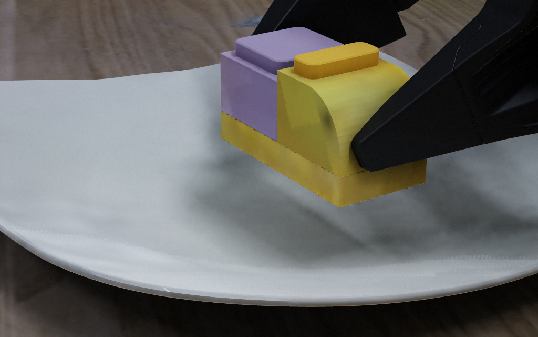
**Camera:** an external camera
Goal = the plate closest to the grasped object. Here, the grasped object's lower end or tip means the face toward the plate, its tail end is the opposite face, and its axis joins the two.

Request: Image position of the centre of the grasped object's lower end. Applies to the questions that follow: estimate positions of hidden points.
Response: (319,160)

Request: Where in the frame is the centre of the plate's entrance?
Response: (287,162)

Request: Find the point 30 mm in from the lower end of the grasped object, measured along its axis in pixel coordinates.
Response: (320,67)

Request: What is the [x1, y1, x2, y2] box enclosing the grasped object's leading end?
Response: [221, 118, 425, 208]

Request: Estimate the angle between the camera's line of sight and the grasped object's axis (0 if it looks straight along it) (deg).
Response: 67 degrees

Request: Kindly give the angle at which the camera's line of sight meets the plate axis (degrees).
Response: 70 degrees

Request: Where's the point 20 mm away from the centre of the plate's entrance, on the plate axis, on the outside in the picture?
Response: (291,105)

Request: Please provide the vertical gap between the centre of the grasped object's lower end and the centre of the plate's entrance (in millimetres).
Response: 13.7 mm

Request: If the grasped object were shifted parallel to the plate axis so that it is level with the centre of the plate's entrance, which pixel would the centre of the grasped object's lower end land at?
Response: (316,201)

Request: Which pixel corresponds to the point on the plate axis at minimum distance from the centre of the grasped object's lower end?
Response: (290,123)

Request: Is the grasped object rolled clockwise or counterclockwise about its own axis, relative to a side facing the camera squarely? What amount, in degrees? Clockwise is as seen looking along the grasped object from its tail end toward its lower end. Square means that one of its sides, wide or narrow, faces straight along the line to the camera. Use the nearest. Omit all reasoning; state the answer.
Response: Counterclockwise, 36 degrees

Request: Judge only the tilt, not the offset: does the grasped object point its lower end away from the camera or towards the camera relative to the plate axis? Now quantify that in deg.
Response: Away, 3 degrees

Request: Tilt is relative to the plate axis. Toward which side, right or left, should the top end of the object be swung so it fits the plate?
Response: right

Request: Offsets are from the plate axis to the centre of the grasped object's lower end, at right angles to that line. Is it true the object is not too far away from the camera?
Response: Yes

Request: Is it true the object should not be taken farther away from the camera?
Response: No
